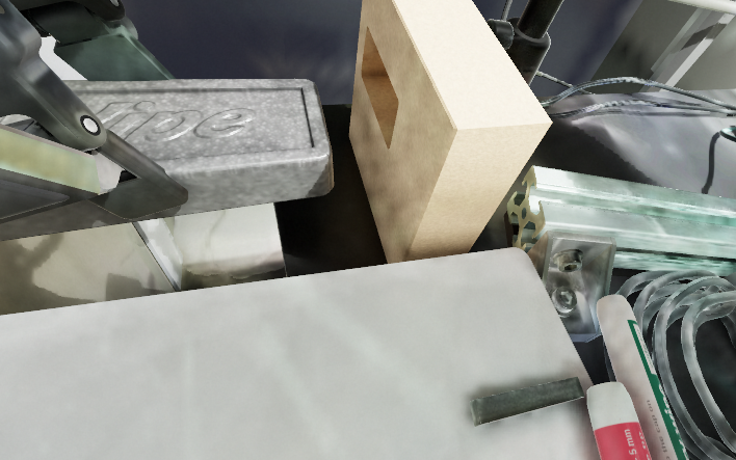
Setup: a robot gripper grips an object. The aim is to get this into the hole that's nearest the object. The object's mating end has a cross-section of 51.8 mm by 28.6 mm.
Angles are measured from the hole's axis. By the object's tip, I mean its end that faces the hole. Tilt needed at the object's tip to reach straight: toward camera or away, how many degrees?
Away, 2°
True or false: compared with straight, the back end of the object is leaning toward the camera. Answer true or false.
false
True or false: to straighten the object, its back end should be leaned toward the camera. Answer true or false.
true
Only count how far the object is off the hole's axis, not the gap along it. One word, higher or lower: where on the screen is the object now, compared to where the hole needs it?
lower
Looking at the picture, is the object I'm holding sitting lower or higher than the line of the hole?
lower
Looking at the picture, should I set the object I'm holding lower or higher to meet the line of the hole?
higher
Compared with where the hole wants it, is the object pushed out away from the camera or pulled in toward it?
Pushed out
